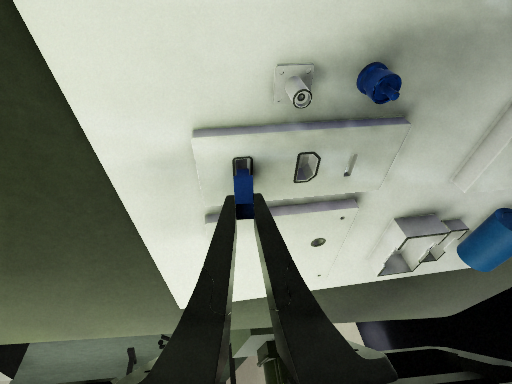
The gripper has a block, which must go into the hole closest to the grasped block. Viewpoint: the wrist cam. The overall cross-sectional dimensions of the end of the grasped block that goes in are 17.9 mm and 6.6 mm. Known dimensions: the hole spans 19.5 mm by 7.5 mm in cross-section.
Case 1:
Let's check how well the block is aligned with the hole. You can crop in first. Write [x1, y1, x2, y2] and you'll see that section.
[190, 130, 300, 240]
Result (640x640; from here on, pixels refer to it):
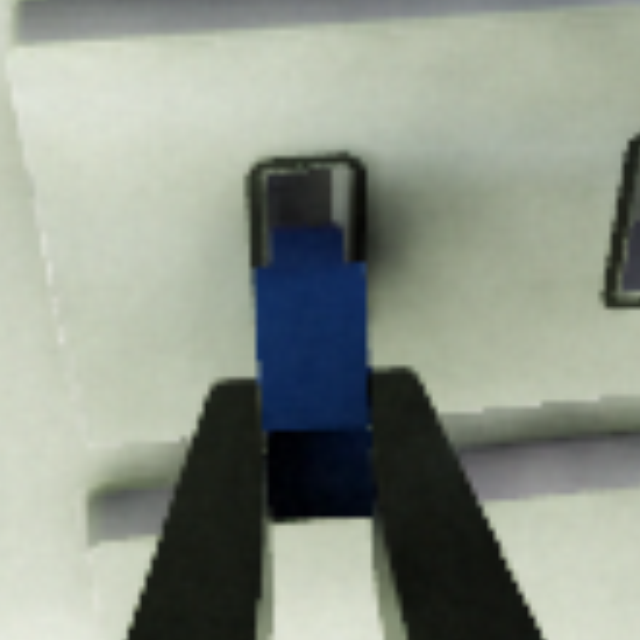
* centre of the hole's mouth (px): [308, 253]
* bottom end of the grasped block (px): [308, 306]
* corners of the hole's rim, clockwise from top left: [264, 175], [346, 168], [347, 324], [273, 331]
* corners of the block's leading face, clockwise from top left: [270, 225], [341, 223], [344, 381], [278, 383]
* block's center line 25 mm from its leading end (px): [318, 469]
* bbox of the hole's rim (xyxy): [264, 168, 347, 331]
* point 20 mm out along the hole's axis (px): [333, 402]
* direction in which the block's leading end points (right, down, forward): [-0.07, -0.56, 0.82]
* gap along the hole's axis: 3.7 mm
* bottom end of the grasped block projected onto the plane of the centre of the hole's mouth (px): [304, 281]
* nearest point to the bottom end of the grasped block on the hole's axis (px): [312, 278]
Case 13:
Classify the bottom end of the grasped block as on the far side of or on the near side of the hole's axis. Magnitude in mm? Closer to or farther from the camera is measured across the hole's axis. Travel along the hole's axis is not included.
far side, 3.5 mm
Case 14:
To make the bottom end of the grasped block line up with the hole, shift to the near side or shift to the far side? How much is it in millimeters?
near side, 3.5 mm
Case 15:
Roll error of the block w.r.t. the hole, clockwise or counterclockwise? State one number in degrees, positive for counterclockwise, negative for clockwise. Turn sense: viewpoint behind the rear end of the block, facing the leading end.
0
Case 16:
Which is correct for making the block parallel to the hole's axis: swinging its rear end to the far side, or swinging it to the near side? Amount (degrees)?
far side, 10 degrees
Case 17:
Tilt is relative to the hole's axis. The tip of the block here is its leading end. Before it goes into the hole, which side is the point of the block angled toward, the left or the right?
It's angled toward the right.
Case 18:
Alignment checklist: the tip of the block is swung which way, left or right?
right
